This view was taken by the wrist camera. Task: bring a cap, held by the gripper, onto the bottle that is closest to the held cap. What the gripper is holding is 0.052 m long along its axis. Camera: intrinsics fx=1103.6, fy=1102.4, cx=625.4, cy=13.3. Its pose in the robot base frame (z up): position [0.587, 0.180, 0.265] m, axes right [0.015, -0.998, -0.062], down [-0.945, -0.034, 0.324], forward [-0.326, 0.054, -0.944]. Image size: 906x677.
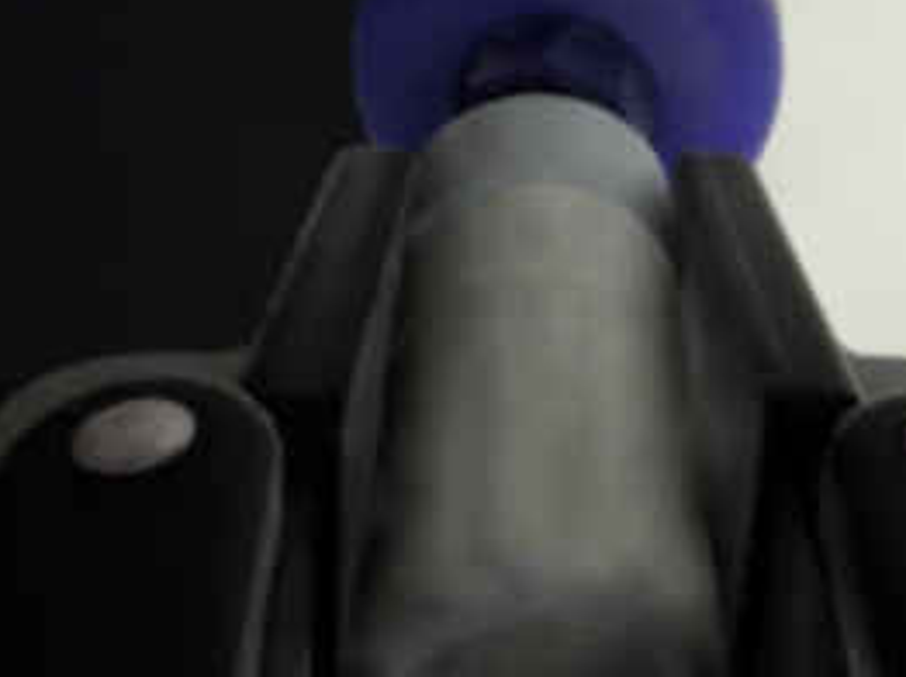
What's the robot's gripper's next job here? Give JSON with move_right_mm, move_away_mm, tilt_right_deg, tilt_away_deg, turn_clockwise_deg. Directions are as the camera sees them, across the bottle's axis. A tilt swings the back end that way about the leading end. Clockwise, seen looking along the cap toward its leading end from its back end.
{"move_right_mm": -1.3, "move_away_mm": -3.5, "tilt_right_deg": -7, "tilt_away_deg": 3, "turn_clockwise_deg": 0}
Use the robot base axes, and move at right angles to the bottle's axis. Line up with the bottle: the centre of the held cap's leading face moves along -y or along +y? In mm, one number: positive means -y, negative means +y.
-0.4
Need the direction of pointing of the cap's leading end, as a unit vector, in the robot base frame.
[-0.02, 0.14, -0.99]
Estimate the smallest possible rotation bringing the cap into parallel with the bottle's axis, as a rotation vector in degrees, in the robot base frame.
[-8, -1, 0]
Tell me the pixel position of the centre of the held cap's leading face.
(536, 219)
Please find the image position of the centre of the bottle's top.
(538, 160)
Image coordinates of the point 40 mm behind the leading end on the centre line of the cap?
(536, 561)
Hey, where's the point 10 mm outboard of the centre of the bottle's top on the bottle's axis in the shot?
(522, 212)
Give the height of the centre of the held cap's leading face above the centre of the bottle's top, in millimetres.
4.5 mm
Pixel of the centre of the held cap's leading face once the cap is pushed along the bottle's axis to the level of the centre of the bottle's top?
(543, 195)
